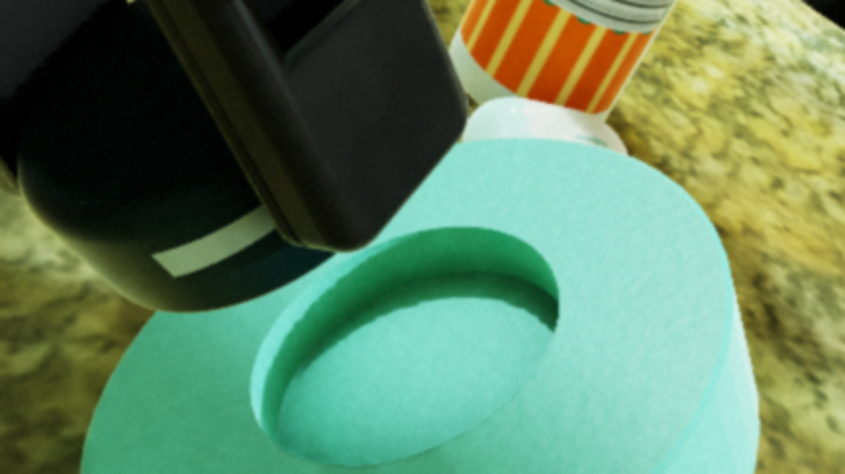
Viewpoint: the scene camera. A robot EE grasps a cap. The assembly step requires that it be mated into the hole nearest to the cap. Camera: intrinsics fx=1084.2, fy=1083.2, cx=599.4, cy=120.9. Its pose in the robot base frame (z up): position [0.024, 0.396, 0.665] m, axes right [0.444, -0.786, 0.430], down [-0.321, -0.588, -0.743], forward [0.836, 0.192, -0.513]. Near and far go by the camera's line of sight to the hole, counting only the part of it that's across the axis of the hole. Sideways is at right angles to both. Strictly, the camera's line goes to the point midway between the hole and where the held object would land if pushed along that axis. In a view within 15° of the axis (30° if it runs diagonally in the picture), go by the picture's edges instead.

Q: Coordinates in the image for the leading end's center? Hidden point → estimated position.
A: [267, 155]
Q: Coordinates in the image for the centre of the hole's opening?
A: [404, 332]
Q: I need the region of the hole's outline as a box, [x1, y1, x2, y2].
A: [251, 227, 558, 465]
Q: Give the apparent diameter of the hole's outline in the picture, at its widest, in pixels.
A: 330
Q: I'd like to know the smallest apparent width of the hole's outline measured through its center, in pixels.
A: 207
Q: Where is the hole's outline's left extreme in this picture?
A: [252, 410]
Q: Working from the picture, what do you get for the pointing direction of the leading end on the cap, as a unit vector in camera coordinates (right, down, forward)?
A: [0.32, 0.66, 0.68]
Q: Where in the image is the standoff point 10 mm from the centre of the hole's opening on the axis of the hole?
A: [378, 276]
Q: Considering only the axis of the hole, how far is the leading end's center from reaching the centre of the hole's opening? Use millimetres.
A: 35.1 mm
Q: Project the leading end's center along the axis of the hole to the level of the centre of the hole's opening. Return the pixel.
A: [377, 374]
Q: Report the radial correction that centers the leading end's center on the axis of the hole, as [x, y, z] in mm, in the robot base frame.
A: [6.9, 1.6, 1.5]
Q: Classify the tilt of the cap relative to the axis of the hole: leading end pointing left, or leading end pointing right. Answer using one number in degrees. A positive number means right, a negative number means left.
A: 10
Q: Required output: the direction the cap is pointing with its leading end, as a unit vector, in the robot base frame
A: [0.50, -0.51, -0.70]
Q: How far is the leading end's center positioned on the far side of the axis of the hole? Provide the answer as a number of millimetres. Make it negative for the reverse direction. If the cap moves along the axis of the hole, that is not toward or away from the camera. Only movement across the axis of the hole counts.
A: -4.9
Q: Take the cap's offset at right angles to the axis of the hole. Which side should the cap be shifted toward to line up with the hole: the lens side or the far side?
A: the far side
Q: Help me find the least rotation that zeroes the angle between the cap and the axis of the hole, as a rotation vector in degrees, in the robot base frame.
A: [1, 11, -7]
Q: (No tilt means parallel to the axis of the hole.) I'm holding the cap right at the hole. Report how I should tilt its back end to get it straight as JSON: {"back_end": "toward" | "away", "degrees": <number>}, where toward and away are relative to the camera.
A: {"back_end": "away", "degrees": 7}
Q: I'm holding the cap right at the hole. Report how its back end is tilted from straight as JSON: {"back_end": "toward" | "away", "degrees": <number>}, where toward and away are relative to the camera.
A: {"back_end": "toward", "degrees": 7}
